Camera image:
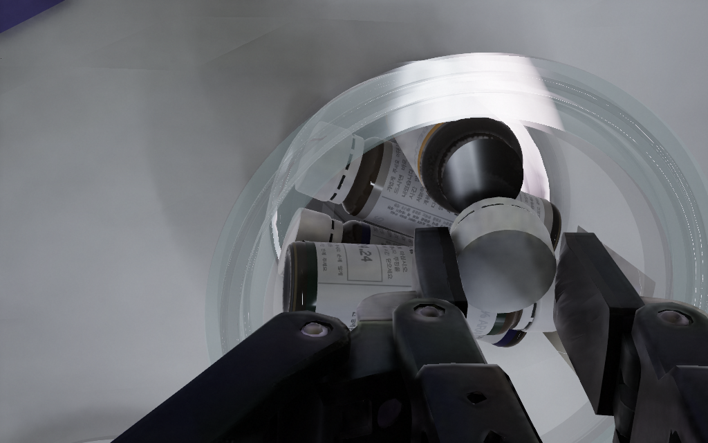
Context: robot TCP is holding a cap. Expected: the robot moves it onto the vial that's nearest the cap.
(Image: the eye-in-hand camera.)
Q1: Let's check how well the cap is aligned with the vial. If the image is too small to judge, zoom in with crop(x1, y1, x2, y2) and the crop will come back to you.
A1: crop(380, 60, 700, 380)
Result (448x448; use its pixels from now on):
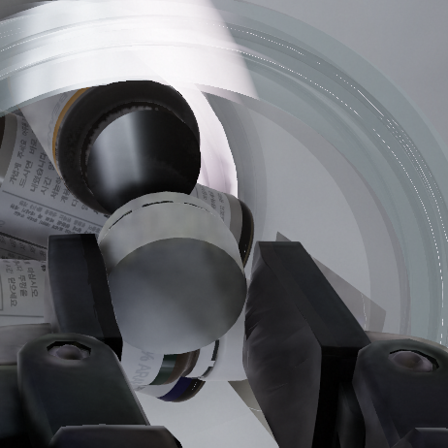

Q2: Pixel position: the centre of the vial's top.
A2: (144, 166)

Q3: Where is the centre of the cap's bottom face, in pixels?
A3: (162, 248)

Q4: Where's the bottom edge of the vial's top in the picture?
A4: (140, 221)

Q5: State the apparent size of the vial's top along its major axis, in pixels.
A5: 118 px

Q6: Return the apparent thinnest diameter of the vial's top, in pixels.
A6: 106 px

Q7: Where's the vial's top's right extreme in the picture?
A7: (201, 164)

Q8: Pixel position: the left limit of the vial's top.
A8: (86, 168)

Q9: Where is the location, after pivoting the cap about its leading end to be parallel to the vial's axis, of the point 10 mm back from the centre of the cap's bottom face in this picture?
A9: (180, 273)

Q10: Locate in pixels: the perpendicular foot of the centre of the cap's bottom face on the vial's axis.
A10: (152, 176)

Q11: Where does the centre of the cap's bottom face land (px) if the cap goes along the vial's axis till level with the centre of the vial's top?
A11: (153, 236)

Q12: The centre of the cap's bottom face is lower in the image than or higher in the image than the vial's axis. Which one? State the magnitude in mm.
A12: Lower, 11.8 mm

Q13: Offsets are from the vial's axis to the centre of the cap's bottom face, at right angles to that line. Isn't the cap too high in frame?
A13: No

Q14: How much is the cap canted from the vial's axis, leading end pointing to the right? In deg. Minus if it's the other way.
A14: +7

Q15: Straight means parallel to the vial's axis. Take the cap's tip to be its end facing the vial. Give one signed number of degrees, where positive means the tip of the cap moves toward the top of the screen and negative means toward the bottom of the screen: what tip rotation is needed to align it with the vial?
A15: -11

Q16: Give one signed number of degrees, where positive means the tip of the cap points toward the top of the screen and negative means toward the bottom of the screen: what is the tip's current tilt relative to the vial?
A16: 11
